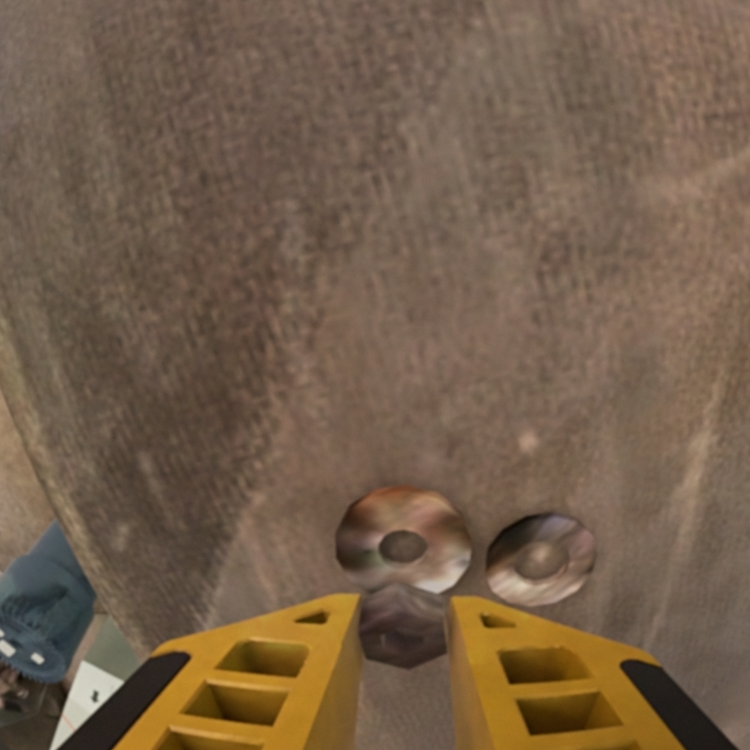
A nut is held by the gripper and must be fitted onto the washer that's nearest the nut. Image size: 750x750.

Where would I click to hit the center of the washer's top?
[403, 550]
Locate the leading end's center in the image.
[403, 613]
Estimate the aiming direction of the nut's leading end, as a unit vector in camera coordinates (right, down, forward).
[0.00, -0.47, 0.88]
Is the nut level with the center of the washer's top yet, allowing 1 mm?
no
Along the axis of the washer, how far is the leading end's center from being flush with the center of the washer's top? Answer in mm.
19.6 mm
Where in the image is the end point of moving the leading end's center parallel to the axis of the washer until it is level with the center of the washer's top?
[403, 551]
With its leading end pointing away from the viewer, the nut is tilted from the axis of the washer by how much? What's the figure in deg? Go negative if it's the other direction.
-5
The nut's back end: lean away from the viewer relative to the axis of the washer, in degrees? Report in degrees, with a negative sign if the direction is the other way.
5
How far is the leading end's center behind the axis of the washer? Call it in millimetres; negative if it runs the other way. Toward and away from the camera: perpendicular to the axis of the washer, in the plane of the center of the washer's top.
0.4
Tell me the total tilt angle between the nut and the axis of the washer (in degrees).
5°
